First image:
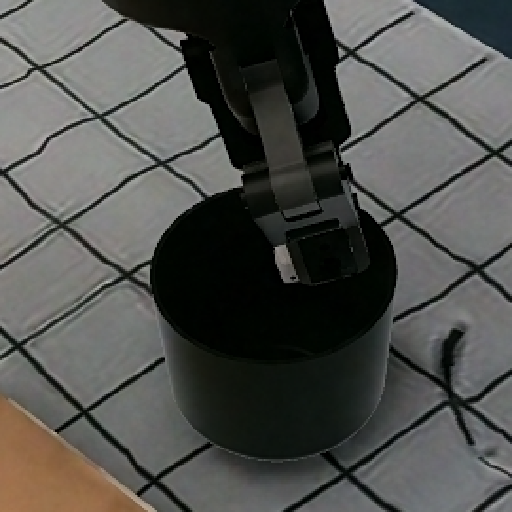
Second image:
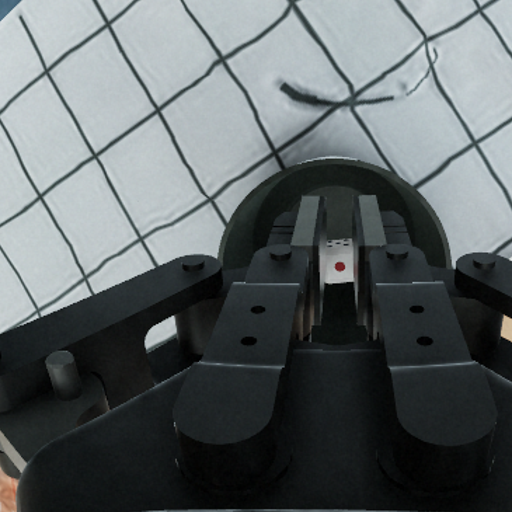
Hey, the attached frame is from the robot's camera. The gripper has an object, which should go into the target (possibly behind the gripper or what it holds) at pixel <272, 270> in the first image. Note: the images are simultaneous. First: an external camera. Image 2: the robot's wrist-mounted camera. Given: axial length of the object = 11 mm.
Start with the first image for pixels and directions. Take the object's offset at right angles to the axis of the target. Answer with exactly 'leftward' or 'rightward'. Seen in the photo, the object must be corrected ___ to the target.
leftward

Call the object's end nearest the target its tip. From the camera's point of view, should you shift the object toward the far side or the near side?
The far side

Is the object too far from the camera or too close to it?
Too close to the camera, by 1.0 mm.

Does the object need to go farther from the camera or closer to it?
Farther from the camera, by 1.0 mm.
